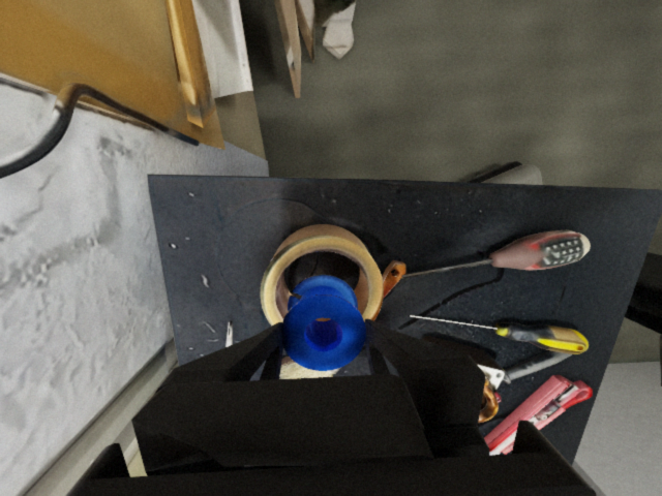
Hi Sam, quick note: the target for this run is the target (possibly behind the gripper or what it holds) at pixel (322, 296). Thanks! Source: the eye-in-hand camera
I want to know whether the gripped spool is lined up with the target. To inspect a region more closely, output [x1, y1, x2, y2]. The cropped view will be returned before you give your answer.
[250, 200, 430, 380]
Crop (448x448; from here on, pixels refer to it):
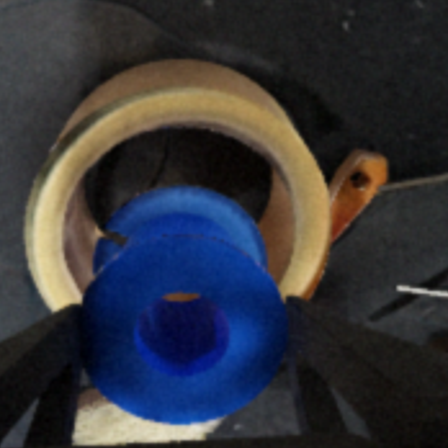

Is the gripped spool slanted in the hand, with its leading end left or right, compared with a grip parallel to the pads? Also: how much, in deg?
0°

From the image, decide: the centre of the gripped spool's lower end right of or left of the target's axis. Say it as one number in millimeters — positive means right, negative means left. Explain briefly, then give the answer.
Leading end at (180, 265), target at (178, 238)
Gap along the axis ≈ 29.0 mm
Pushed straight in, it lands at (179, 222)
Its miss has a component of 1.0 px right
Scale that way ≈ 2.97 px/mm
Offset = 1.0 / 2.97 = 0.3 mm
Final answer: 0.3

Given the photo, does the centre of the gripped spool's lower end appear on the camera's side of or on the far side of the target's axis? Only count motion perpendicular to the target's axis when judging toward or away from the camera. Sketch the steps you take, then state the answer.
Leading end at (180, 265), target at (178, 238)
Gap along the axis ≈ 29.0 mm
Pushed straight in, it lands at (179, 222)
Its miss has a component of 16.7 px towards the camera
Scale that way ≈ 2.7 px/mm
Offset = 16.7 / 2.7 = 6.2 mm
Final answer: Camera's side

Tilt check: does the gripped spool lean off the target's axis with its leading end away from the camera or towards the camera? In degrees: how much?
2° away

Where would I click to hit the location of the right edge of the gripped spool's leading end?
(266, 263)

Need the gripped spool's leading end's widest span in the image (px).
173

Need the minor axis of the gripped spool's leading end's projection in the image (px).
157

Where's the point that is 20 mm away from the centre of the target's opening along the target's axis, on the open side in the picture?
(179, 269)

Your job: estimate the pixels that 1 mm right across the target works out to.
3.0

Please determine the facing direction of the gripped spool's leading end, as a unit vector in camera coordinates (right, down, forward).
[-0.04, -0.25, 0.97]

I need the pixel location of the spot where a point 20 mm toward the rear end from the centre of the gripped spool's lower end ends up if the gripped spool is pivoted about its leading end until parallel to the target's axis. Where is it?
(181, 305)
